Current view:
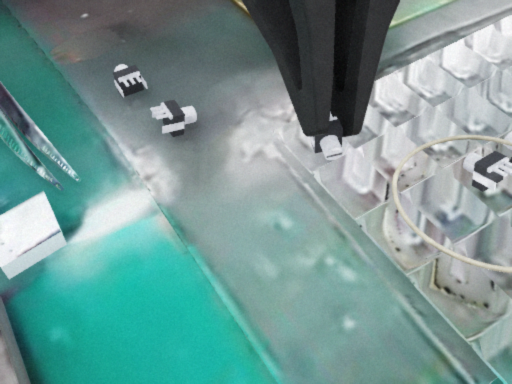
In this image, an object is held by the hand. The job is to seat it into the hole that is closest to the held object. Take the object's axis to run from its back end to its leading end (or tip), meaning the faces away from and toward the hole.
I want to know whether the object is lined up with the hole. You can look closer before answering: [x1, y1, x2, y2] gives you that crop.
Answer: [250, 80, 400, 230]
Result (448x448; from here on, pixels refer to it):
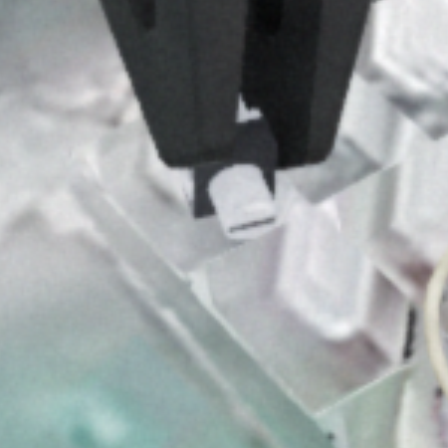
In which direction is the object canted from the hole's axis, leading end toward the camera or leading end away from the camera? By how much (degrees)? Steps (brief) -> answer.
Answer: Leading end at (228, 195)
10 mm back along its center line: (230, 138)
If it were straight, that would be at (234, 131)
The difference has a component of 6.3 px toward the camera
At about 6.12 px/mm, that's 6.3 / 6.12 = 1.0 mm
Its back end leans asin(1.0 / 10) = 6° that way, so its leading end points away from the camera
Answer: 6° away
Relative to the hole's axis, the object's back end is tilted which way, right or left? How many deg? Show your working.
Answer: Leading end at (228, 195)
10 mm back along its center line: (230, 138)
If it were straight, that would be at (234, 131)
The difference has a component of 4.1 px left
At about 9.05 px/mm, that's 4.1 / 9.05 = 0.5 mm
Its back end leans asin(0.5 / 10) = 3° that way, so its leading end points right
Answer: 3° left
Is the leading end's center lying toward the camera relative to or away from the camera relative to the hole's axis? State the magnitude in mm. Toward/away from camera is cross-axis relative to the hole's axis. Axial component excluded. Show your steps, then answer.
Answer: Leading end at (228, 195), hole at (189, 180)
Gap along the axis ≈ 1.6 mm
Pushed straight in, it lands at (227, 205)
Its miss has a component of 21.1 px toward the camera
Scale that way ≈ 5.98 px/mm
Offset = 21.1 / 5.98 = 3.5 mm
Answer: 3.5 mm toward
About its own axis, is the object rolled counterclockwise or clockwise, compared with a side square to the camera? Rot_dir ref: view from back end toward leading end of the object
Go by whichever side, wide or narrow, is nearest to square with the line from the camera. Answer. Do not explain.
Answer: Counterclockwise
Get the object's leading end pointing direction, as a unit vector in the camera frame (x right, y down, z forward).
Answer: [0.08, 0.57, 0.82]
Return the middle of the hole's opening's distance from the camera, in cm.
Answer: 19.5 cm
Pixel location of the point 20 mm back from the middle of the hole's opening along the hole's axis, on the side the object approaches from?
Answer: (199, 49)
